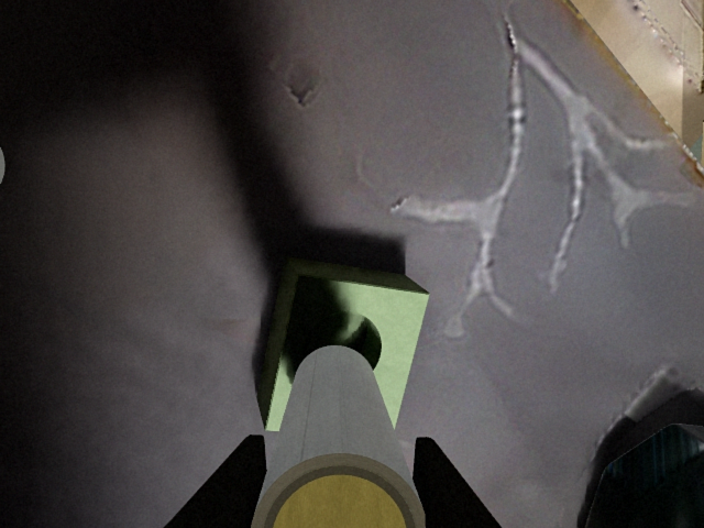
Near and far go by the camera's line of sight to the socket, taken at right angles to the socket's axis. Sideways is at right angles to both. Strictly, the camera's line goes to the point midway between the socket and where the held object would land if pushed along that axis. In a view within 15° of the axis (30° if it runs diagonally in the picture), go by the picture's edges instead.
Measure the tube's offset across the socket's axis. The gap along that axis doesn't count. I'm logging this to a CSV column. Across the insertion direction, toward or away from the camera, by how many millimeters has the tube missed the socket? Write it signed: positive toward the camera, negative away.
-8
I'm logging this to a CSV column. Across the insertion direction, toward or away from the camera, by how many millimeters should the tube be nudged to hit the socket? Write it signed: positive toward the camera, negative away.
8
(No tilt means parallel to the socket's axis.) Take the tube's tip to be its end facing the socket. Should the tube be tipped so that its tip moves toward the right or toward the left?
Its tip should move toward the left.
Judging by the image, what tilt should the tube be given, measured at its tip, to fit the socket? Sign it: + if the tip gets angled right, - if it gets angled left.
-5.2°
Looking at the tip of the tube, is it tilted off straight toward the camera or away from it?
Away
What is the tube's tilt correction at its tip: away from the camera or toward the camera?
The tip needs 19.1° toward the camera.
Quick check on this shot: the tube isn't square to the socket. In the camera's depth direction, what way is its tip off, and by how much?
Away from the camera, 19.1°
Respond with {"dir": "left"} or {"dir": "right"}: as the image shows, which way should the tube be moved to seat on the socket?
{"dir": "right"}
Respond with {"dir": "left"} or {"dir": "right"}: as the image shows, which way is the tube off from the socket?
{"dir": "left"}
